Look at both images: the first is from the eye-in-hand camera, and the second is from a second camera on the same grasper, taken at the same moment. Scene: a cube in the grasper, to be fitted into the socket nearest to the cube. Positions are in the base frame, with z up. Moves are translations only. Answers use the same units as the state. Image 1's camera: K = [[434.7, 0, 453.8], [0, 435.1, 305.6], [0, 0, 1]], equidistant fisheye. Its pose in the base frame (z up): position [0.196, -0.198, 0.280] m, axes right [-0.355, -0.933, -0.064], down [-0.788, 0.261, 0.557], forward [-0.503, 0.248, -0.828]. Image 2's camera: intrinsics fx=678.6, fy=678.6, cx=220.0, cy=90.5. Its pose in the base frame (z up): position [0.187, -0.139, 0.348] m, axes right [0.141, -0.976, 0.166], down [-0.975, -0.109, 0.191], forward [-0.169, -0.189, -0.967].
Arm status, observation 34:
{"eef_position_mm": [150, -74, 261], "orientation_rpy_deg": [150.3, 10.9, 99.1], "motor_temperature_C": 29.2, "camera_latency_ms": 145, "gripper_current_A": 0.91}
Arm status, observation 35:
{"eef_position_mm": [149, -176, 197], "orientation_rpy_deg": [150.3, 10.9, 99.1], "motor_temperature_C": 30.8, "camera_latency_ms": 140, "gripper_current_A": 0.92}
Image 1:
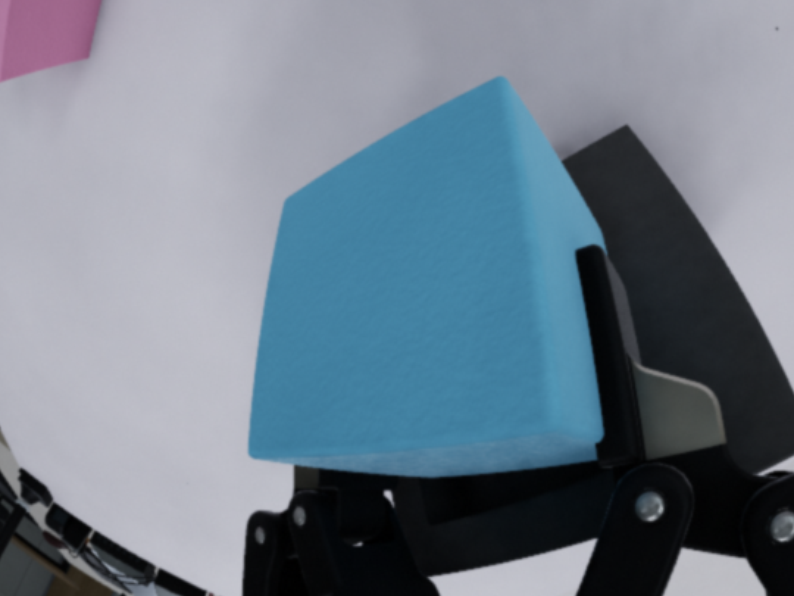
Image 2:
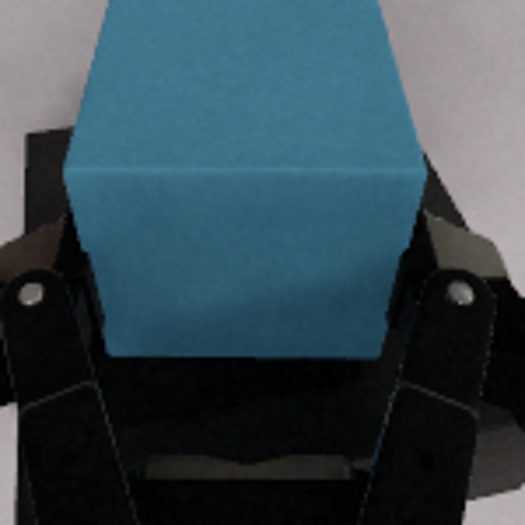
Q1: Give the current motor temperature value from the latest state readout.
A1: 30.8 C
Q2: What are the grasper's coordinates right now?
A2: [149, -176, 197]
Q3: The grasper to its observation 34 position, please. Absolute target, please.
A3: [150, -74, 261]
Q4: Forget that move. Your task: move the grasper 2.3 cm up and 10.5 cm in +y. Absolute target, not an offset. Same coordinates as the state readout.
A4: [149, -71, 220]
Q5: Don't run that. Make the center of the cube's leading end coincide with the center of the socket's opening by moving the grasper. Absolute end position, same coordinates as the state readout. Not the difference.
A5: [139, -166, 198]
